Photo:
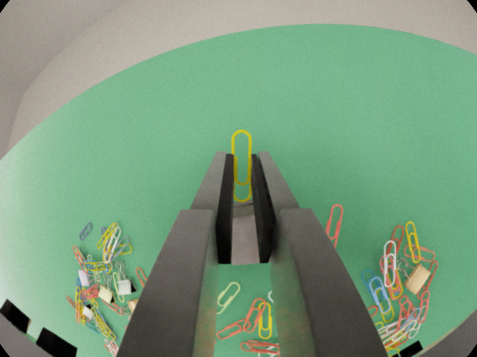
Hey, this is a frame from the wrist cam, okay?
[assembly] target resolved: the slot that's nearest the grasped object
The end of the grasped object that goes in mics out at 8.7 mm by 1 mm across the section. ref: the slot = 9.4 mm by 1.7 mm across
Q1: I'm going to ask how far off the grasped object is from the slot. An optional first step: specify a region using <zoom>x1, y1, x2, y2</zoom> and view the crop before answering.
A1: <zoom>180, 130, 280, 230</zoom>
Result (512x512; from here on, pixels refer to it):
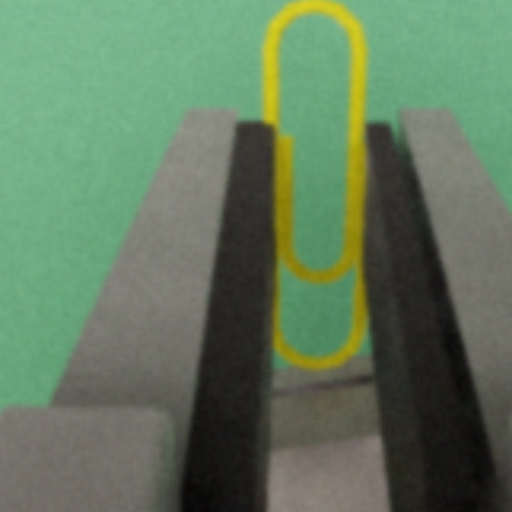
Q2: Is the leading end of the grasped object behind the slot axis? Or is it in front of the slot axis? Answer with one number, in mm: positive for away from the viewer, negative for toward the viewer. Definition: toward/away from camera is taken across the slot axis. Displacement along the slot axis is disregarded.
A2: 0.6
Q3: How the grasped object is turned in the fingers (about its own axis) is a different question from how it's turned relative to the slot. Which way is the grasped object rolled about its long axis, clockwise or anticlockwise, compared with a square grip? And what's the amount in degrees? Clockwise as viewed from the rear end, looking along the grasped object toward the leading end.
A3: clockwise, 2.6°
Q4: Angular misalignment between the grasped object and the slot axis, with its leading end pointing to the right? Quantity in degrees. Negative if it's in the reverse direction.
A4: -13.5
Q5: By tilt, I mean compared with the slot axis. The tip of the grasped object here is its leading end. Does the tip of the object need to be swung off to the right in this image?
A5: Yes.
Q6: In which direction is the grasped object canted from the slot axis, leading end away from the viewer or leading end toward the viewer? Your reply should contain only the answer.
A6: away
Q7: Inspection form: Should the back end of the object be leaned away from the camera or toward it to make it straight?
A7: The back end should be leaned 8.3° away from the camera.
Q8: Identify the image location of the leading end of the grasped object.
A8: [315, 370]
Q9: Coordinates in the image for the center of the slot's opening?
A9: [322, 386]
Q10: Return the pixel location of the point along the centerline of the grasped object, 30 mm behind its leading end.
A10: [321, 32]
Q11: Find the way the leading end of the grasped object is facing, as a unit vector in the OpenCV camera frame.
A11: [-0.01, 0.89, 0.46]
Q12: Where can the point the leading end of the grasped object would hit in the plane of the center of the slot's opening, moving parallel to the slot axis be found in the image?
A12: [319, 384]
